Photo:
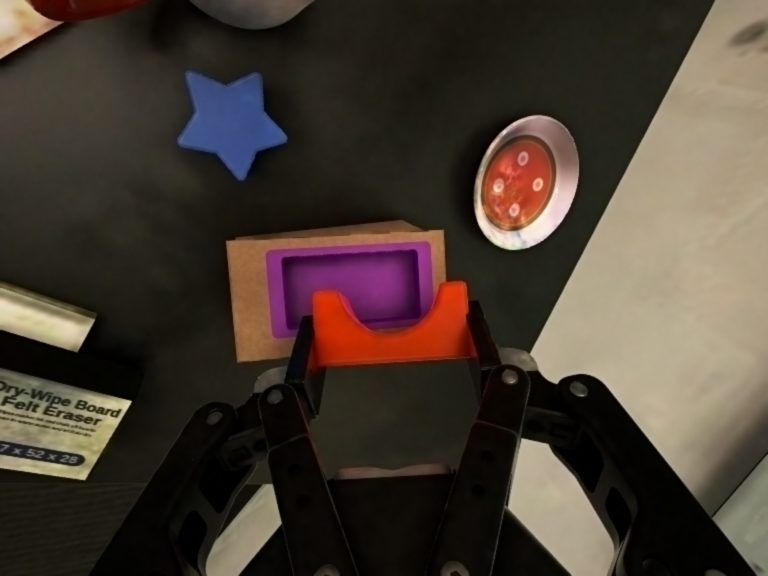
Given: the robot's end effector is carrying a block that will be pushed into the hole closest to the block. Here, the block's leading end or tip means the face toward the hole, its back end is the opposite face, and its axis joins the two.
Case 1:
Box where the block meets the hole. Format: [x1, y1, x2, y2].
[210, 140, 540, 470]
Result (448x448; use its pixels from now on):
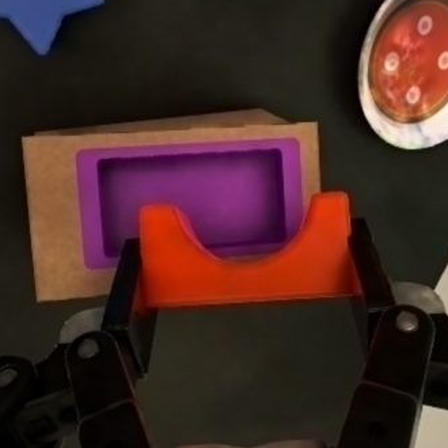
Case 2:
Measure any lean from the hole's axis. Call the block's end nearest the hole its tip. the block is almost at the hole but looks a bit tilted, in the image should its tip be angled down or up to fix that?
its tip should be angled up.
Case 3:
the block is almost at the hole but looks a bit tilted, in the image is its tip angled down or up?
its tip is angled down.
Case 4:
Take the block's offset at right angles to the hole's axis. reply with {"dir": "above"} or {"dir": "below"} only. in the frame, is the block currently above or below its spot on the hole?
{"dir": "below"}
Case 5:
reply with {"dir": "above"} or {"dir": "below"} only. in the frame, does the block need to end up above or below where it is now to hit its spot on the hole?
{"dir": "above"}
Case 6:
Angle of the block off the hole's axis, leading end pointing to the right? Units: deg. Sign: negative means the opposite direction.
13
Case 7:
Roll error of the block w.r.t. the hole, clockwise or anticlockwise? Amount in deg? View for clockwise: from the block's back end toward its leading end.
clockwise, 1°
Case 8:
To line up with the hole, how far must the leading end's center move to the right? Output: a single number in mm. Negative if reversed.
-17
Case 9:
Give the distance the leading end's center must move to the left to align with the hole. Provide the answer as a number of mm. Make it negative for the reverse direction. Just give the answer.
17
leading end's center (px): (249, 254)
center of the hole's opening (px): (194, 202)
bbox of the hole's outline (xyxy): [96, 148, 286, 258]
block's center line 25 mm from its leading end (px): (245, 249)
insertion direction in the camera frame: [-0.16, -0.07, 0.98]
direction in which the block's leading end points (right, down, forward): [0.06, 0.15, 0.99]
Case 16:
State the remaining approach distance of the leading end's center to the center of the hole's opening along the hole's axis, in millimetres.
Hard to tell from nearly end-on: roughly 3 to 23 mm. A side view would settle it.
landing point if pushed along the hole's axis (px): (241, 247)
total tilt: 18°
